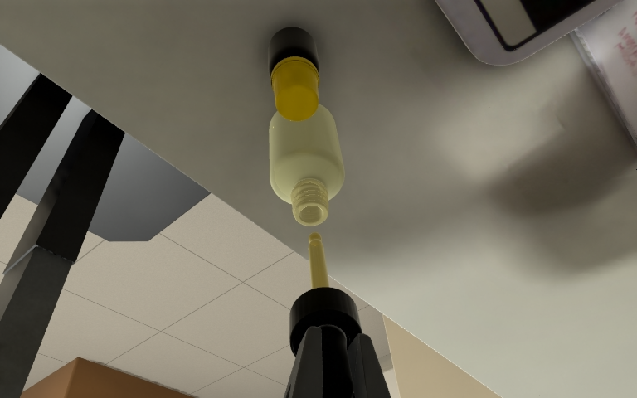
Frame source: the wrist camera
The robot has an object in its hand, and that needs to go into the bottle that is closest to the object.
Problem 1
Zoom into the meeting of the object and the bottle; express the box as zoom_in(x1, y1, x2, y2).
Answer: zoom_in(240, 170, 360, 290)
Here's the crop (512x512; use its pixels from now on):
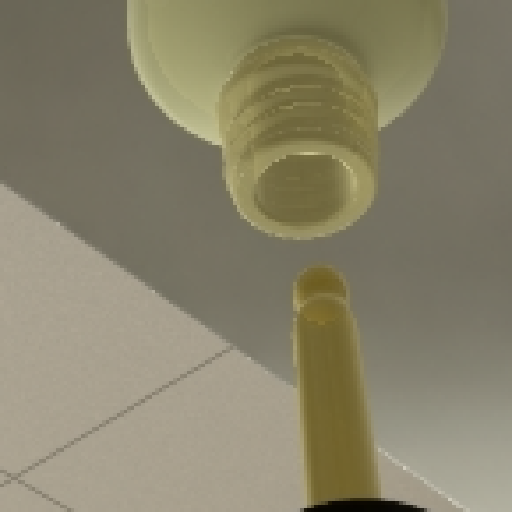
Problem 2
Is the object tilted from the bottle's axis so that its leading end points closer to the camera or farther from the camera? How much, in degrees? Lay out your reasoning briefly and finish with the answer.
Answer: If it were straight, the object would be seen about 49° from end-on
It's seen about 26° from end-on
Its rear end leans 49 - 26 = 23° closer to the camera, so its leading end points farther from the camera
Answer: Farther, 23°
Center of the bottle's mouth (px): (305, 190)
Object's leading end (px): (319, 281)
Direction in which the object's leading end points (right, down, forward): [-0.06, -0.36, 0.93]
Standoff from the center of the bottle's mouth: 13.8 mm
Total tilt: 22°
